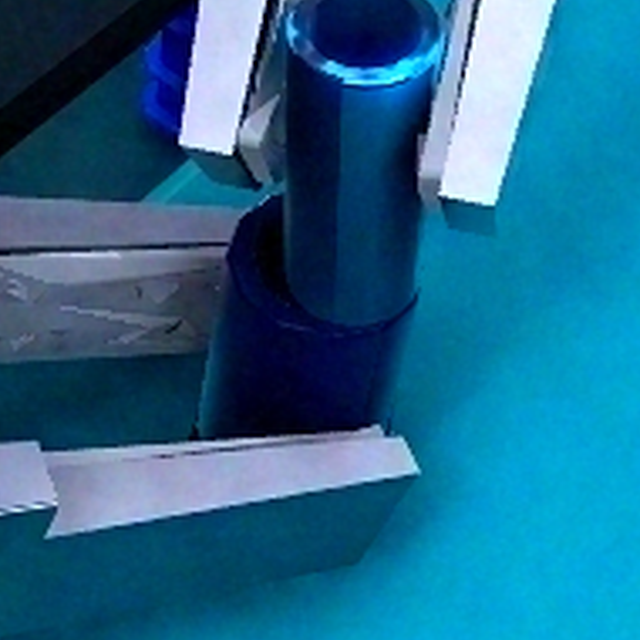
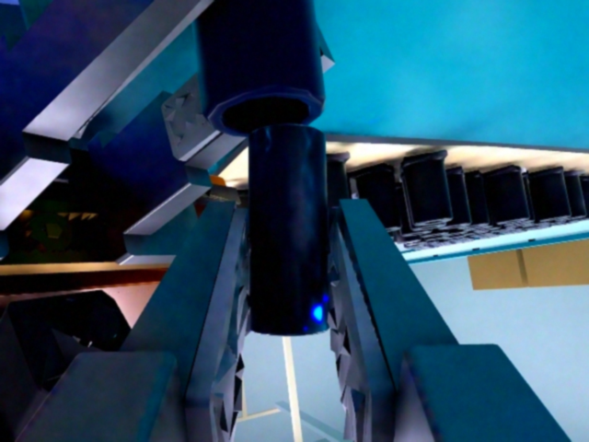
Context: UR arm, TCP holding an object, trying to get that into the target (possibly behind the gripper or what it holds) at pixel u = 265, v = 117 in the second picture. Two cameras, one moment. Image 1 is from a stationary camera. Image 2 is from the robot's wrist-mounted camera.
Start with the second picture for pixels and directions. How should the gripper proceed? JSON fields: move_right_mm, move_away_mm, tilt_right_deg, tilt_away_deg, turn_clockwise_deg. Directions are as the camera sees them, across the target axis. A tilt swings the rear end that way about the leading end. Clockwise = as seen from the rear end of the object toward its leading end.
{"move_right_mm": -3.0, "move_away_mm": -3.2, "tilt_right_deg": 6, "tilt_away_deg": -2, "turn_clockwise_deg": 0}
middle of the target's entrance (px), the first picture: [326, 256]
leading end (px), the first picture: [353, 275]
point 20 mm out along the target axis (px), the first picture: [357, 106]
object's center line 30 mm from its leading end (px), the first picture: [364, 36]
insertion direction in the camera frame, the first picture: [-0.10, 0.59, 0.80]
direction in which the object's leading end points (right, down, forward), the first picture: [0.02, 0.58, 0.81]
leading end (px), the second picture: [287, 135]
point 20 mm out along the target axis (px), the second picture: [281, 244]
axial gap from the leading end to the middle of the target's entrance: 2.2 mm
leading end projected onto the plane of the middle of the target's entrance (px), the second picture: [285, 122]
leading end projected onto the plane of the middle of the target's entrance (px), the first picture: [349, 289]
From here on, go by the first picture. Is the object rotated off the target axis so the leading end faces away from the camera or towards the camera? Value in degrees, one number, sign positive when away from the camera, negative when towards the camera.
2
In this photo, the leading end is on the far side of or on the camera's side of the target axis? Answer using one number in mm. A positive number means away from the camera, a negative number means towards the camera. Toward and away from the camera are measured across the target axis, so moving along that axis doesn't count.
-3.4
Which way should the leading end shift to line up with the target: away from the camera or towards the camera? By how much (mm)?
away, 3.4 mm
